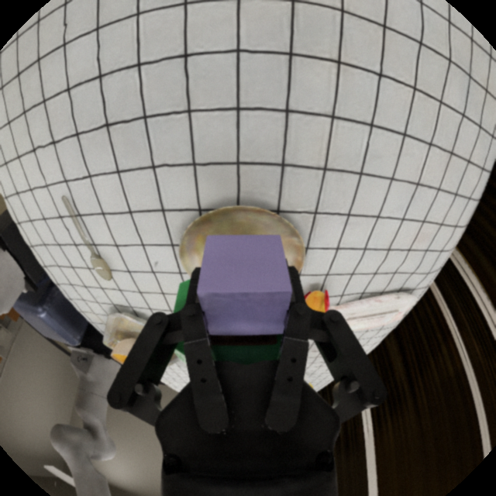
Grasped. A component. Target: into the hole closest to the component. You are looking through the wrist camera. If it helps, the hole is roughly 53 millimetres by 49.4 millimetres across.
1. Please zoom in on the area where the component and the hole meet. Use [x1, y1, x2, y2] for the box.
[180, 210, 330, 360]
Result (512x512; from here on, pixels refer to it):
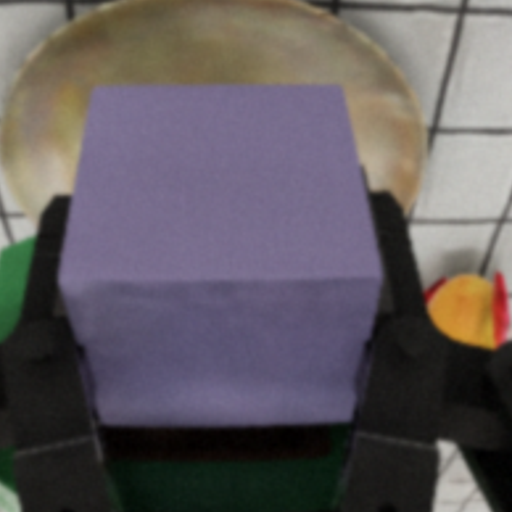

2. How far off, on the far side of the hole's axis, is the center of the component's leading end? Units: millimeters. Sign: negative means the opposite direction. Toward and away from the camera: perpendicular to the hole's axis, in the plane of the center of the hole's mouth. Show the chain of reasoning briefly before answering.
Leading end at (225, 333), hole at (188, 347)
Gap along the axis ≈ 2.6 mm
Pushed straight in, it lands at (225, 339)
Its miss has a component of 7.1 px farther from the camera
Scale that way ≈ 3.86 px/mm
Offset = 7.1 / 3.86 = 1.8 mm
=> 1.8

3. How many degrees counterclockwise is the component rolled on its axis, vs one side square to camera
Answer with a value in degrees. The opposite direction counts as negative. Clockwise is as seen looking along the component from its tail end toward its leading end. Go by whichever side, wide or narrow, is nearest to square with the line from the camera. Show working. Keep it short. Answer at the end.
Across its leading end, its midline runs from (108, 332) to (341, 330)
Square to the camera, that would run from (109, 331) to (341, 331)
So it's rolled about 1° counterclockwise
=> 1

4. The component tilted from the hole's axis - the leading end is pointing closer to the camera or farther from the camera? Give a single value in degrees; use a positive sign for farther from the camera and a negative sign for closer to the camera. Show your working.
If it were straight, the component would be seen about 32° from end-on
It's seen about 34° from end-on
Its tail end leans 34 - 32 = 2° farther from the camera, so its leading end points closer to the camera
=> -2

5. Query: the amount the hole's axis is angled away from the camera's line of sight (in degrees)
31 deg

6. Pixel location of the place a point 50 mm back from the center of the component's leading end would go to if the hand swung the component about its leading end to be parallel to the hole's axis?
(225, 171)

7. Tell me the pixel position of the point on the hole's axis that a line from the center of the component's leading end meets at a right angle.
(188, 341)
